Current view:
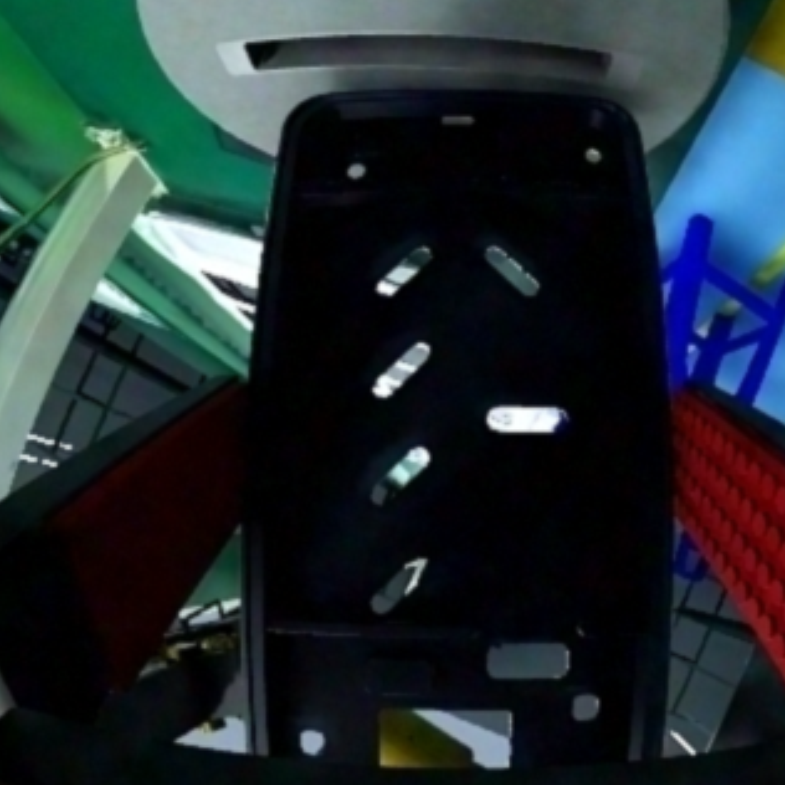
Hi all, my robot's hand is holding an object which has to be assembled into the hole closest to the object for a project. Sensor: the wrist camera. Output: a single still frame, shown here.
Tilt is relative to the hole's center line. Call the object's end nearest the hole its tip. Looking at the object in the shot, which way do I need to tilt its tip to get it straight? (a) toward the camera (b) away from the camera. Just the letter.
a
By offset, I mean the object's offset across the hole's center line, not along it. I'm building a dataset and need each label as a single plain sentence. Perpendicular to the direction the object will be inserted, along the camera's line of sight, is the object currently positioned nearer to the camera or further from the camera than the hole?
It is positioned further from the camera.
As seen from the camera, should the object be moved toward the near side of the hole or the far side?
near
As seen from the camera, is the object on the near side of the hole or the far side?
far
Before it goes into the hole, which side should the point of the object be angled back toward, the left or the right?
It should be angled back toward the right.
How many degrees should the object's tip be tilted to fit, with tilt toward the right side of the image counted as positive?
5°
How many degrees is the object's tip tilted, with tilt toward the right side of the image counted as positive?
-5°
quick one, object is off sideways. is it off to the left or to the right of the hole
to the right
